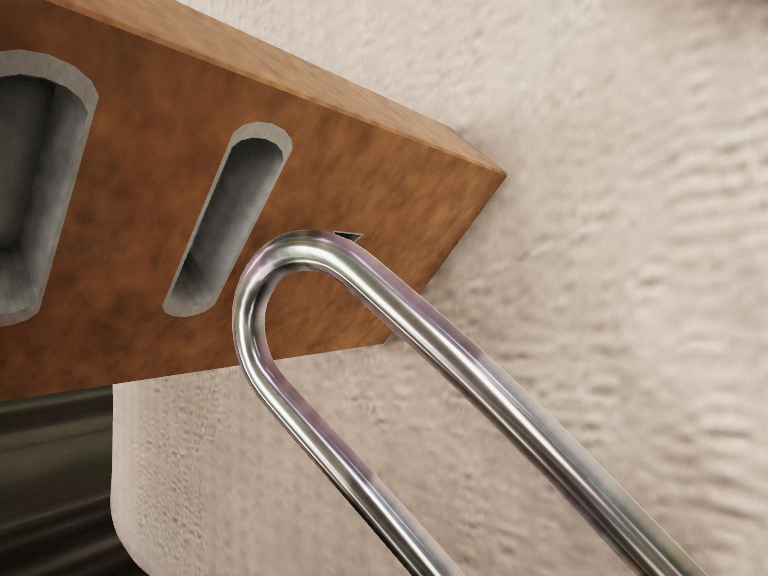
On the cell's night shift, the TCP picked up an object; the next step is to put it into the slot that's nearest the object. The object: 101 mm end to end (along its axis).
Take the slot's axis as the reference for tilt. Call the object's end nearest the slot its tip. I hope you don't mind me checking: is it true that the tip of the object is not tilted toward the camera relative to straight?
No

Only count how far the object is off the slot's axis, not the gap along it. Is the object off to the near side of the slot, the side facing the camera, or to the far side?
near

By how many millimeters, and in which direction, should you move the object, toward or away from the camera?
4.2 mm away from the camera

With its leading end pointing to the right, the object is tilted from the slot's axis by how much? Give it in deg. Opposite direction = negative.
-9

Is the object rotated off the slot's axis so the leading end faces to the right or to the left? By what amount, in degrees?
Left, 9 degrees
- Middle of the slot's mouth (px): [224, 231]
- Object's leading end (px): [246, 267]
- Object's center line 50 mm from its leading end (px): [499, 540]
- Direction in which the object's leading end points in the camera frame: [-0.69, -0.67, 0.26]

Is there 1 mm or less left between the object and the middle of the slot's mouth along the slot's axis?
No
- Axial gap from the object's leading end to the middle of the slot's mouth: 12.9 mm
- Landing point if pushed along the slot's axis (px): [213, 215]
